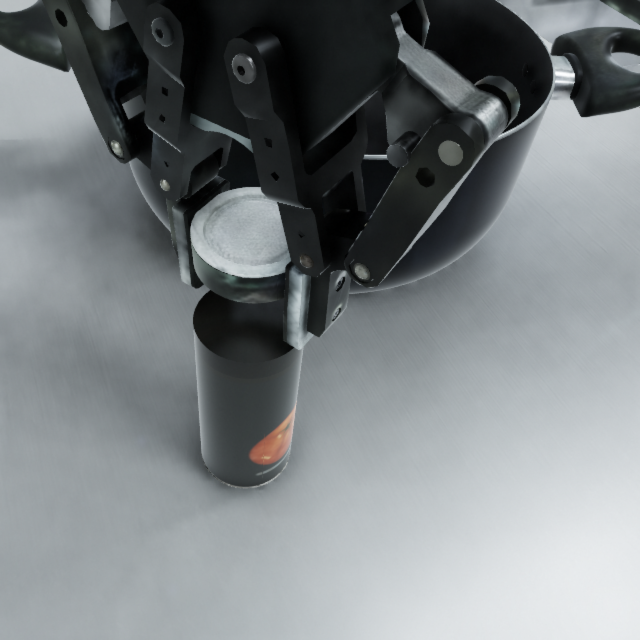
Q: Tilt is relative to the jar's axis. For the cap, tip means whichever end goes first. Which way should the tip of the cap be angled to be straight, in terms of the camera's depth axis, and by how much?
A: Toward the camera, 3°
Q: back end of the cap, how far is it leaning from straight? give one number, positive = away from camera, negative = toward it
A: -3°
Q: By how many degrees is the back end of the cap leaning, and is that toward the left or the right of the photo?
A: 2°, toward the left.
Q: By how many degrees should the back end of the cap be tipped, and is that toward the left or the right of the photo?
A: 2°, toward the right.
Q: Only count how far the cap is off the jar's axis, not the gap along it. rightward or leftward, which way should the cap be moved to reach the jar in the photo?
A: leftward
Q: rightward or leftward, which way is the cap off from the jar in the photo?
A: rightward
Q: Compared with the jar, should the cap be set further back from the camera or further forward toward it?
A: Further forward
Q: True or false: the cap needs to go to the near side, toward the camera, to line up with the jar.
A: True
